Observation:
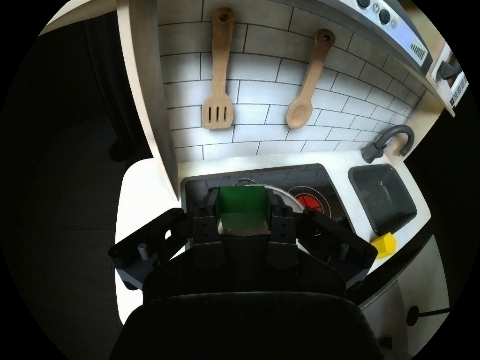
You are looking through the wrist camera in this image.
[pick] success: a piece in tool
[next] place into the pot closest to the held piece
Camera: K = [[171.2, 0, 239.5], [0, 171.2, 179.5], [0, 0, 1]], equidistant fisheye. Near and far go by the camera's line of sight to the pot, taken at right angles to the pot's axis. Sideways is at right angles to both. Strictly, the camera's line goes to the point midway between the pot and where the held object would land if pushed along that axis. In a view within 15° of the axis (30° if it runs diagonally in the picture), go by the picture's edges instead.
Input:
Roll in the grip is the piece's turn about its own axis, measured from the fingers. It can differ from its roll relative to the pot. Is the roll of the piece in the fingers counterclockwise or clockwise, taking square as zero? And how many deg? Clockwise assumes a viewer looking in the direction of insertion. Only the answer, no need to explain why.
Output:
counterclockwise, 2°

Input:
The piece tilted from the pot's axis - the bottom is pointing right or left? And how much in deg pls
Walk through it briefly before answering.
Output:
Bottom at (242, 216)
30 mm back along its center line: (242, 202)
If it were straight, that would be at (246, 203)
The difference has a component of 3.8 px left
At about 1.15 px/mm, that's 3.8 / 1.15 = 3.3 mm
Its rear end leans asin(3.3 / 30) = 6° that way, so its bottom points right
=> right, 6°

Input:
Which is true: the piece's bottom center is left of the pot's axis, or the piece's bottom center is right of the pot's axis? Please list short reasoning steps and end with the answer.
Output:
Bottom at (242, 216), pot at (265, 230)
Gap along the axis ≈ 16.4 mm
Pushed straight in, it lands at (240, 222)
Its miss has a component of 25.6 px left
Scale that way ≈ 0.9 px/mm
Offset = 25.6 / 0.9 = 28.4 mm
=> left
